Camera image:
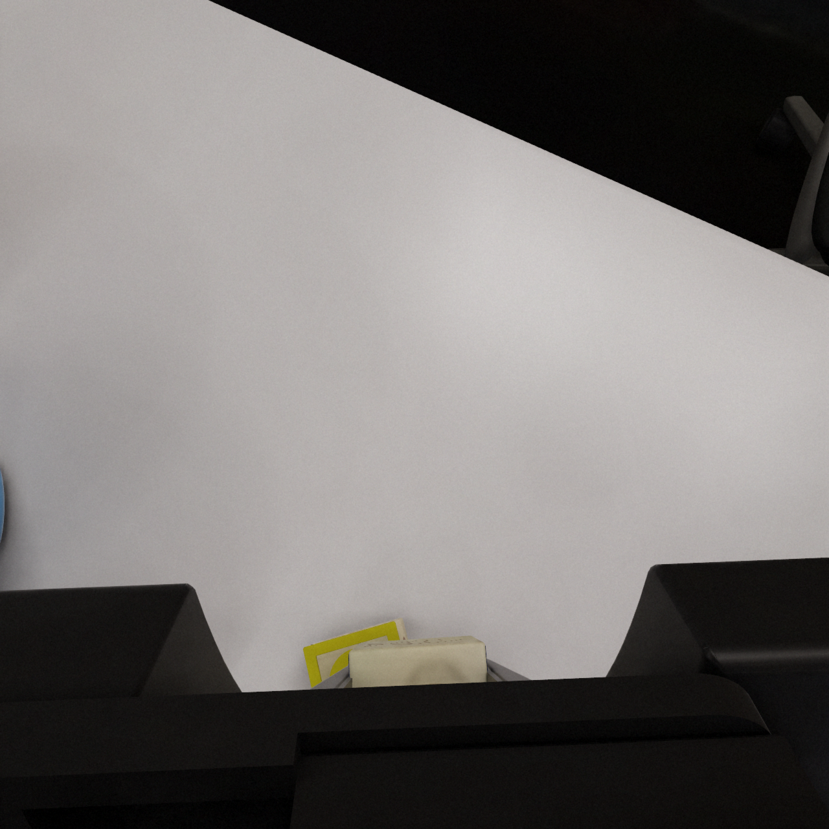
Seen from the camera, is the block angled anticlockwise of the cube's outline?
No
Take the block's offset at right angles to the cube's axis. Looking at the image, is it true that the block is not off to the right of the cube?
No
